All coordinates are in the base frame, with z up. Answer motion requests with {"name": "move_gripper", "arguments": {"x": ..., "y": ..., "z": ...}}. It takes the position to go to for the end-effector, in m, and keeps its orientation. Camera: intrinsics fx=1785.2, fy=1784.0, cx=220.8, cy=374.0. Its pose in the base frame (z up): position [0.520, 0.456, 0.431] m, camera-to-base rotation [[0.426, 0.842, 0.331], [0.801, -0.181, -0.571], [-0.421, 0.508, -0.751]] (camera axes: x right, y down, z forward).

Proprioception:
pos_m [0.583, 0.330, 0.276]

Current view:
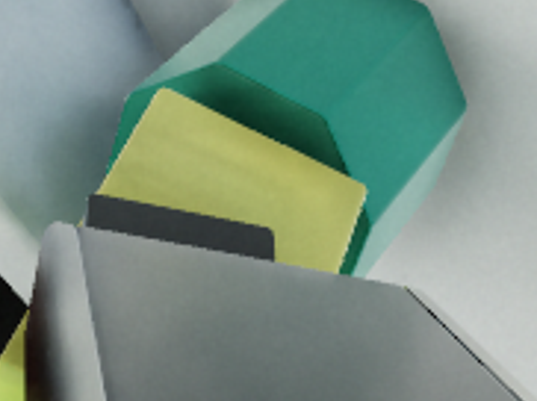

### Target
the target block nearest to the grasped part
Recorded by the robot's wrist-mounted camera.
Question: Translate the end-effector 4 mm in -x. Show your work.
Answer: Now at [0.583, 0.330, 0.276]
Move by [-0.004, 0.000, 0.000]
x: 0.583 - 0.004 = 0.579
y: 0.330 + 0.000 = 0.330
z: 0.276 + 0.000 = 0.276
Final answer: {"name": "move_gripper", "arguments": {"x": 0.579, "y": 0.330, "z": 0.276}}
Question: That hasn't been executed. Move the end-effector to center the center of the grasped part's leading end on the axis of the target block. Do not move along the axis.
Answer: {"name": "move_gripper", "arguments": {"x": 0.583, "y": 0.330, "z": 0.276}}
